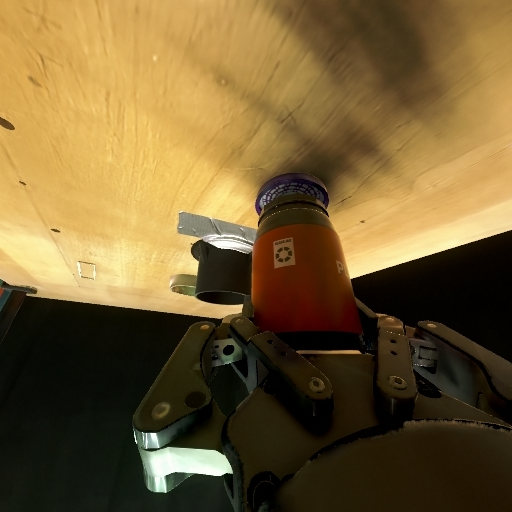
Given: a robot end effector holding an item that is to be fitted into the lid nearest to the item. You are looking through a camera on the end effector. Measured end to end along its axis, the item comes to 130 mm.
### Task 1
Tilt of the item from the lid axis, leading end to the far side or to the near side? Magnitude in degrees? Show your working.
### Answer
If it were straight, the item would be seen about 54° from end-on
It's seen about 51° from end-on
Its rear end leans 54 - 51 = 3° to the near side, so its leading end points to the far side
Answer: far side, 3 degrees
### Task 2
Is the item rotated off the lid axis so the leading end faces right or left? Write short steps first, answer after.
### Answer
Leading end at (291, 216)
50 mm back along its center line: (296, 266)
If it were straight, that would be at (294, 267)
The difference has a component of 2.4 px right
At about 1.27 px/mm, that's 2.4 / 1.27 = 1.9 mm
Its rear end leans asin(1.9 / 50) = 2° that way, so its leading end points left
Answer: left
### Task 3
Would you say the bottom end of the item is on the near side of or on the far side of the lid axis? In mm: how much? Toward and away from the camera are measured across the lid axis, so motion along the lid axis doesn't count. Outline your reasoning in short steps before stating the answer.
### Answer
Leading end at (291, 216), lid at (290, 206)
Gap along the axis ≈ 10.0 mm
Pushed straight in, it lands at (291, 208)
Its miss has a component of 1.1 px to the far side
Scale that way ≈ 0.69 px/mm
Offset = 1.1 / 0.69 = 1.6 mm
Answer: far side, 1.6 mm
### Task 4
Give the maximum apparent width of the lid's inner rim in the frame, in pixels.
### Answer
66 px
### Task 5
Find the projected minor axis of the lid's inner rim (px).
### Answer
42 px
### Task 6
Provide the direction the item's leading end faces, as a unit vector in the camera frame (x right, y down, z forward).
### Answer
[0.00, -0.88, 0.48]
